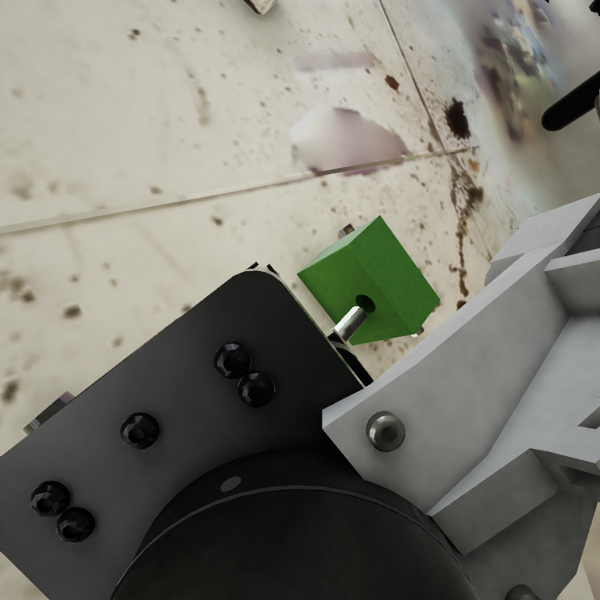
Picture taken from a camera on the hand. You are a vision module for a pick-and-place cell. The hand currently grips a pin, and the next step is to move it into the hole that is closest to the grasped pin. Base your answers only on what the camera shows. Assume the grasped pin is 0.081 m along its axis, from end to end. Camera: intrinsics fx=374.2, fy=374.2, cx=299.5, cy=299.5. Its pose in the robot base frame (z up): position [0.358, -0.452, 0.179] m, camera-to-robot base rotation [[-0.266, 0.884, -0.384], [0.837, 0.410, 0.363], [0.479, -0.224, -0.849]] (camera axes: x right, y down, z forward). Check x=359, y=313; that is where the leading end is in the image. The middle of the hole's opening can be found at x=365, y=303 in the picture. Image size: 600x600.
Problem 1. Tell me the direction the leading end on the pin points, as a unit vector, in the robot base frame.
[-0.87, 0.48, -0.07]
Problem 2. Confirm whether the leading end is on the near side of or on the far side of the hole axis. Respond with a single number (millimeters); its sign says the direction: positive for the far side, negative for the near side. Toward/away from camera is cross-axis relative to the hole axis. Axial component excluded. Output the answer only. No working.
8
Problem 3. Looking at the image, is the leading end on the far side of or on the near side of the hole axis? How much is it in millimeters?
8 mm to the far side
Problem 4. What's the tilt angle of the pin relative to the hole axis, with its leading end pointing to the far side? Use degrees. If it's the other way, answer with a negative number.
4
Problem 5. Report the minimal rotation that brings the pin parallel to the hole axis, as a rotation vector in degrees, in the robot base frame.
[2, 3, 1]
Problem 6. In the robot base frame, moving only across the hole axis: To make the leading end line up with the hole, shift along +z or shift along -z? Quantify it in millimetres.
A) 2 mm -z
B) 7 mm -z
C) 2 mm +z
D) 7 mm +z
D
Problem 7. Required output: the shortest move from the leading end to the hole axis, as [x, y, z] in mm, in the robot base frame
[-1.6, -3.0, 6.9]
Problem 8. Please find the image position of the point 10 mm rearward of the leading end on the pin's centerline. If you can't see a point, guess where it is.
x=349, y=324
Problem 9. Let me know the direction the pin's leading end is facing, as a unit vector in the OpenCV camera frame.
[0.60, -0.56, 0.57]
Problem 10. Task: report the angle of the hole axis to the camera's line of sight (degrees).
53
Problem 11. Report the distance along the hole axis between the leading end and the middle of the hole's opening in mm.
1 mm
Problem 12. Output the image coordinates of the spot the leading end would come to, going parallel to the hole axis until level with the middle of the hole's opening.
x=361, y=311
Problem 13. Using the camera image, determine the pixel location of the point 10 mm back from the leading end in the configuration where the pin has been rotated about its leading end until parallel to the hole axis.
x=348, y=325
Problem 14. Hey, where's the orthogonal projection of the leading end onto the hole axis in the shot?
x=363, y=305
